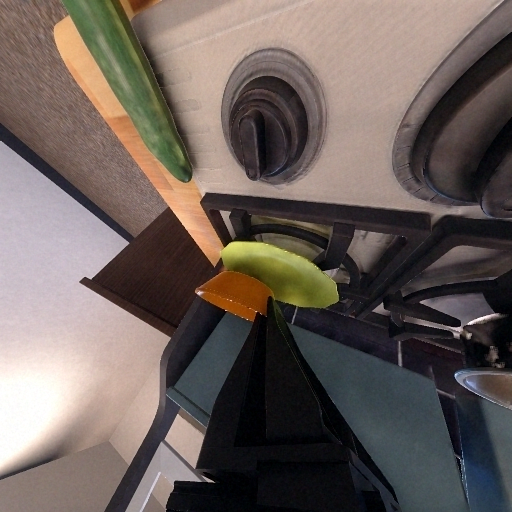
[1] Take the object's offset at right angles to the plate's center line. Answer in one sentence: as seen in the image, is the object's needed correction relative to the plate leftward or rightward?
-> Its needed correction is rightward.
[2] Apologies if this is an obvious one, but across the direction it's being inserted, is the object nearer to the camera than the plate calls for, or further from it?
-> further
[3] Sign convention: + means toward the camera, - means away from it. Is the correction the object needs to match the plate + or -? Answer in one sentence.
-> The correction is +.
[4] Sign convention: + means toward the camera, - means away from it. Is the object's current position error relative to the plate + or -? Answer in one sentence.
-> The error is -.
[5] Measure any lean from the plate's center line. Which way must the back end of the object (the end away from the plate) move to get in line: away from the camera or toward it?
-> Toward it
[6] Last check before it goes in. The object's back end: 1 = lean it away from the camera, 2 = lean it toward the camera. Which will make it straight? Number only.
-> 2
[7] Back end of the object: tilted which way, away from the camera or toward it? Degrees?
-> Away from the camera, 3°
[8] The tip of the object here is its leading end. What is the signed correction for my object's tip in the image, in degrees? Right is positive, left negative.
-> 4°
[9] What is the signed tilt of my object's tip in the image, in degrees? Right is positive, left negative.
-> -4°
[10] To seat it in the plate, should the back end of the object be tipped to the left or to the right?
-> left
